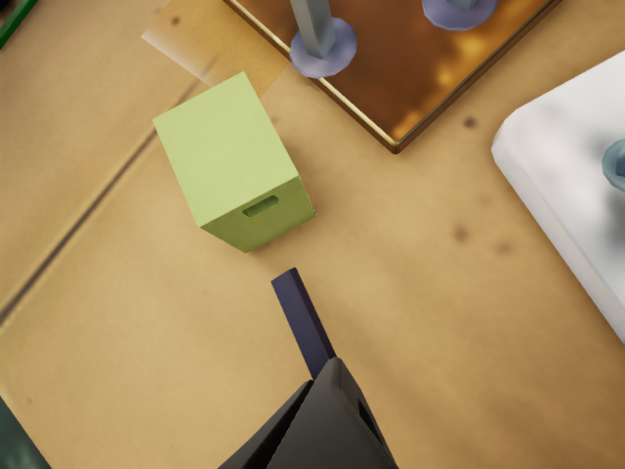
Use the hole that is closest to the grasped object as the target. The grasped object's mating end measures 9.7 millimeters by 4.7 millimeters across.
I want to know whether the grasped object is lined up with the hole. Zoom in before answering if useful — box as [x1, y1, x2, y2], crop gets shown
[130, 140, 410, 420]
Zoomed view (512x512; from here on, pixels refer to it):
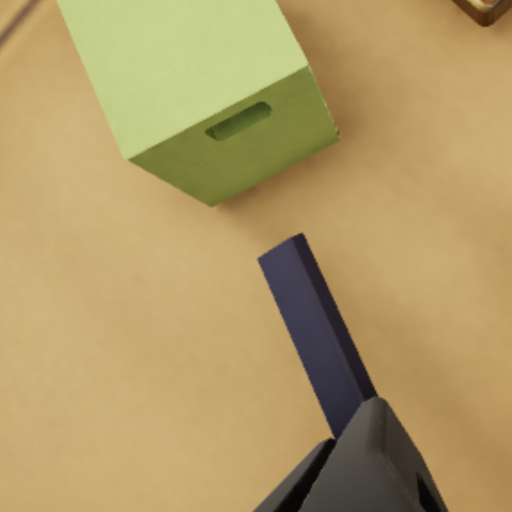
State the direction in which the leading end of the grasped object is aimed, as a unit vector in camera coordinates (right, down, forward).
[-0.43, -0.86, 0.28]
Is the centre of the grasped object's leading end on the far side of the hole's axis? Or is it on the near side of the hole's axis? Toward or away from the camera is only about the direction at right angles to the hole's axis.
Near side
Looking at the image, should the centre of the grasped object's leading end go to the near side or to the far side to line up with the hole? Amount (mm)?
3 mm to the far side
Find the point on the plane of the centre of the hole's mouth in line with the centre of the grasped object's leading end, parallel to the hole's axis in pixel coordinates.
(221, 124)
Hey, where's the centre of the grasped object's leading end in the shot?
(279, 244)
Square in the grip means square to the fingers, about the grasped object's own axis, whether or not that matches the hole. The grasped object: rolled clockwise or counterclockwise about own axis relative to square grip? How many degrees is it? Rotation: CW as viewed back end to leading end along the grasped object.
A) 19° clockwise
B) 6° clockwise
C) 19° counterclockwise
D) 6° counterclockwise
C
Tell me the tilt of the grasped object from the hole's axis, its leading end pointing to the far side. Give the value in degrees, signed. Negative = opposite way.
1
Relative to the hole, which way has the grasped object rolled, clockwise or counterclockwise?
Counterclockwise
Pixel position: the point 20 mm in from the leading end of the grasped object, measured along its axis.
(325, 345)
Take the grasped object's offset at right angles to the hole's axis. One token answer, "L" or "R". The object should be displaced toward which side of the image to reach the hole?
R
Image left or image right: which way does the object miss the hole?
Image left
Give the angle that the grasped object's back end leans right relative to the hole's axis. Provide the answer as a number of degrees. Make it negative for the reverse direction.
-1
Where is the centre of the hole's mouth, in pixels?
(240, 121)
